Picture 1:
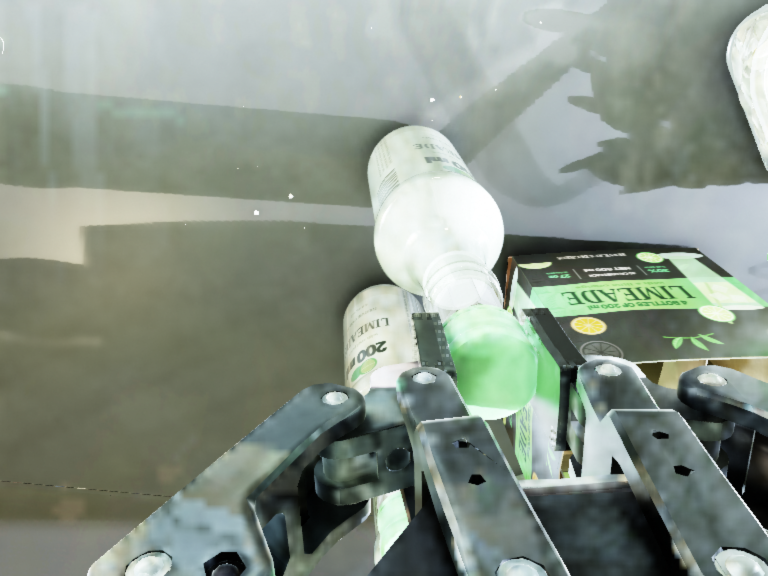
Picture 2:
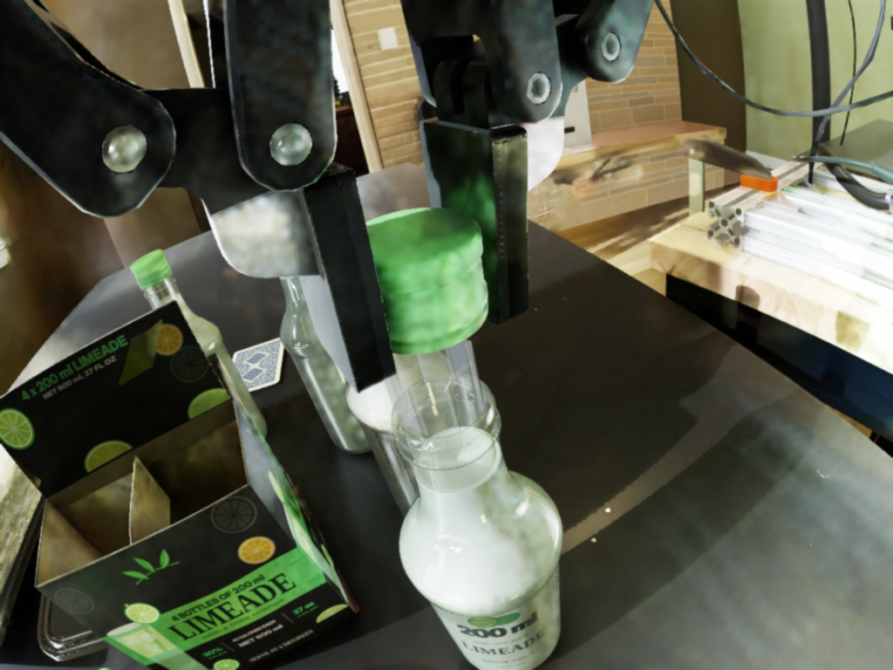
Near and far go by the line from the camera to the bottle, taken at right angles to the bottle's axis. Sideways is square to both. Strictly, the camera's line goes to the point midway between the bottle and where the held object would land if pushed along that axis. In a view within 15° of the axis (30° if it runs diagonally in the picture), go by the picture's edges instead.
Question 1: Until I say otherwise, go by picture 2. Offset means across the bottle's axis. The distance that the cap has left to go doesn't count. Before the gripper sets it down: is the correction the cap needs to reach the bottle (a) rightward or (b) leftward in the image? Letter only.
b
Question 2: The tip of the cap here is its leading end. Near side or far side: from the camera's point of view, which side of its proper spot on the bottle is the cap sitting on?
Near side
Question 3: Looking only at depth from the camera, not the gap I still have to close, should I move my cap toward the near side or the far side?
Toward the far side.
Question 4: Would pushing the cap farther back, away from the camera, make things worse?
No
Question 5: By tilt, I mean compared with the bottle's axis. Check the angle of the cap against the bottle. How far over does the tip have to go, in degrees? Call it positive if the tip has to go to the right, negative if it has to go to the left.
+4°
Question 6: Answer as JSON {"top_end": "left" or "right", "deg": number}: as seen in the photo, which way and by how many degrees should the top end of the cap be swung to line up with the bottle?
{"top_end": "left", "deg": 4}
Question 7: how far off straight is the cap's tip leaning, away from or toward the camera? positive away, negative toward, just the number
+4°
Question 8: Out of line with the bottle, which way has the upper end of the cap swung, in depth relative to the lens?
Toward the lens
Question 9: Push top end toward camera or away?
away
